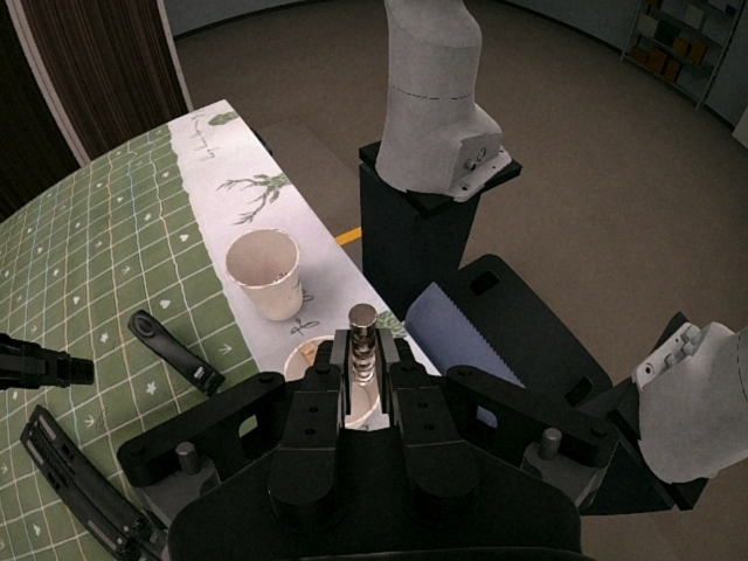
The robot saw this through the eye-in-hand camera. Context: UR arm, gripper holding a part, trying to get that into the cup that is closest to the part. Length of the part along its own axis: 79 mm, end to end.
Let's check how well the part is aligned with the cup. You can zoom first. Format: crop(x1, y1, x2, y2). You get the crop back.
crop(220, 250, 530, 560)
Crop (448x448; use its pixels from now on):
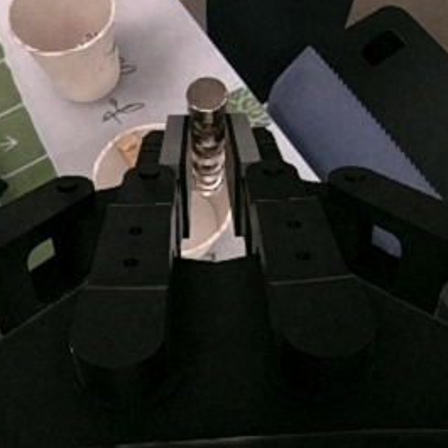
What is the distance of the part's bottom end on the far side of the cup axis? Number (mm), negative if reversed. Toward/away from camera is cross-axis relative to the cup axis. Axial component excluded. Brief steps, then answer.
Lower end at (208, 190), cup at (161, 188)
Gap along the axis ≈ 51.1 mm
Pushed straight in, it lands at (210, 221)
Its miss has a component of 43.0 px nearer to the camera
Scale that way ≈ 1.85 px/mm
Offset = 43.0 / 1.85 = 23.2 mm
Final answer: -23.2
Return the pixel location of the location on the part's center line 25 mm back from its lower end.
(207, 167)
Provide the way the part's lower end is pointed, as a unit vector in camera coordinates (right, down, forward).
[-0.02, 0.59, 0.81]
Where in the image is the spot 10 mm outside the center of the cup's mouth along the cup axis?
(158, 182)
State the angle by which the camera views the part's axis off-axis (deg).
19
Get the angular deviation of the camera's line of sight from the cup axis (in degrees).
20
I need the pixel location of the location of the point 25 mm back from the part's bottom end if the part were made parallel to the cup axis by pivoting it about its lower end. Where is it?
(206, 169)
